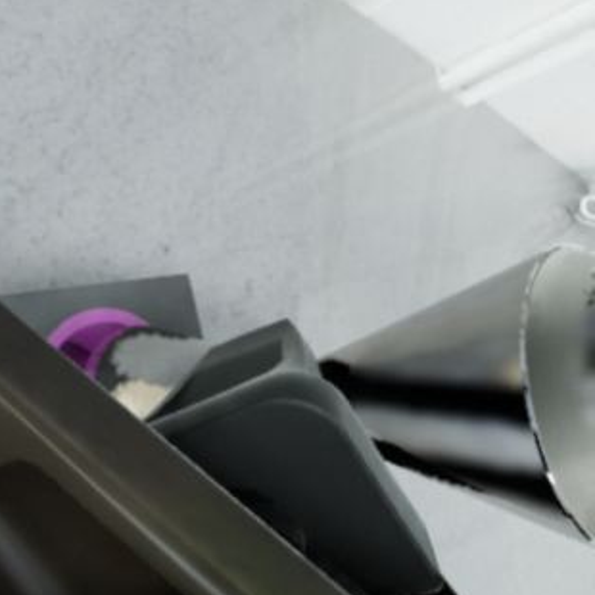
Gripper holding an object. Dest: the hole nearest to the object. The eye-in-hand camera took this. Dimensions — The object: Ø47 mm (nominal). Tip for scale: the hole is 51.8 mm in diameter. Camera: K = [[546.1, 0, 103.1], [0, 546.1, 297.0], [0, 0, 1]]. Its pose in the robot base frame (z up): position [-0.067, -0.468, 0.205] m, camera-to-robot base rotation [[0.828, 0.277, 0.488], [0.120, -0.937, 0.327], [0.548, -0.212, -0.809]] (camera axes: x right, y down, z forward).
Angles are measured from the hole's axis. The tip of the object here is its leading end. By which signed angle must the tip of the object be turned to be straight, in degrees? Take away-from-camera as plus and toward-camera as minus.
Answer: -5°
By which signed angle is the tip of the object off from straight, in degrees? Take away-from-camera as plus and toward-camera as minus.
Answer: +5°
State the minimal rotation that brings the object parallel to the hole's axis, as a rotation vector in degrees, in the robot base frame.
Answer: [-4, 4, 0]
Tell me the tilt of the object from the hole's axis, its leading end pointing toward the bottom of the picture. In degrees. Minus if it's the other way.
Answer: -3
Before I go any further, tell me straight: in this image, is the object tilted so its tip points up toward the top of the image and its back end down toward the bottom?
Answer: Yes
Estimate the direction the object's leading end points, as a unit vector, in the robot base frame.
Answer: [0.07, 0.06, -1.00]
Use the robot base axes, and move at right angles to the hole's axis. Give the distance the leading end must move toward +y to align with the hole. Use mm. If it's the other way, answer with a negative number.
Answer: -2
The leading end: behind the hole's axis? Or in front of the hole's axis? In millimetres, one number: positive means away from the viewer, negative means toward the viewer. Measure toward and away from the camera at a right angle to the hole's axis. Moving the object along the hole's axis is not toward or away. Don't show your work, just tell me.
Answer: 7
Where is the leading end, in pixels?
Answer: (145, 399)
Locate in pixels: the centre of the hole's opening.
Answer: (115, 402)
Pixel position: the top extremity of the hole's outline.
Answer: (107, 321)
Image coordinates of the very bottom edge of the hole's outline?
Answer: (123, 488)
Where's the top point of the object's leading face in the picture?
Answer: (138, 325)
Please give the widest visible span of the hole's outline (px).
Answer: 168 px
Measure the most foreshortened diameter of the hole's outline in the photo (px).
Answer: 136 px
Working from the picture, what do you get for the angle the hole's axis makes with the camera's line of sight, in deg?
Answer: 35 degrees
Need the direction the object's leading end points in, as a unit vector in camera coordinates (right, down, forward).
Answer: [-0.48, 0.17, 0.86]
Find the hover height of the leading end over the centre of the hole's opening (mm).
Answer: 6 mm
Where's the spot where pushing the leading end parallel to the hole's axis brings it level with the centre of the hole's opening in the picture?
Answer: (133, 401)
